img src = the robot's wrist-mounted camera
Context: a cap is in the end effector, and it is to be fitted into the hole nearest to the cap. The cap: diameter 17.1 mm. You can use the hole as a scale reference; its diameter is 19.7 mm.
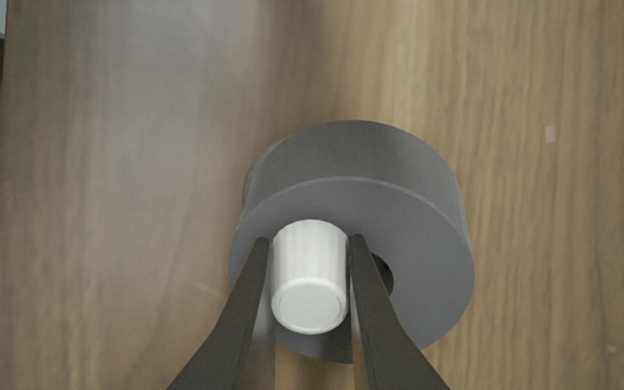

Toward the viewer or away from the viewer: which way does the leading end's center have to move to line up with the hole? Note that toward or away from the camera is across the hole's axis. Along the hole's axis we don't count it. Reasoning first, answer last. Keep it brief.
Leading end at (311, 250), hole at (348, 281)
Gap along the axis ≈ 2.0 mm
Pushed straight in, it lands at (312, 245)
Its miss has a component of 32.0 px toward the viewer
Scale that way ≈ 3.53 px/mm
Offset = 32.0 / 3.53 = 9.1 mm
Answer: Away

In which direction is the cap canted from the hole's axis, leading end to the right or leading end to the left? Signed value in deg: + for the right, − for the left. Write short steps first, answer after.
Leading end at (311, 250)
10 mm back along its center line: (310, 283)
If it were straight, that would be at (306, 282)
The difference has a component of 4.4 px to the right
At about 5.06 px/mm, that's 4.4 / 5.06 = 0.9 mm
Its rear end leans asin(0.9 / 10) = 5° that way, so its leading end points to the left
Answer: -5

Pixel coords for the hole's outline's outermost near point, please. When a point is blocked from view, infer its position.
(353, 246)

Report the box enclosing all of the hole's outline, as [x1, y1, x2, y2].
[304, 246, 394, 314]

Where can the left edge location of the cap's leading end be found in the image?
(270, 248)

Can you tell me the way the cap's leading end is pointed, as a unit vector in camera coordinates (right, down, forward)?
[0.01, -0.56, 0.83]

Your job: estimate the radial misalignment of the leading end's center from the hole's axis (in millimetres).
12.6 mm
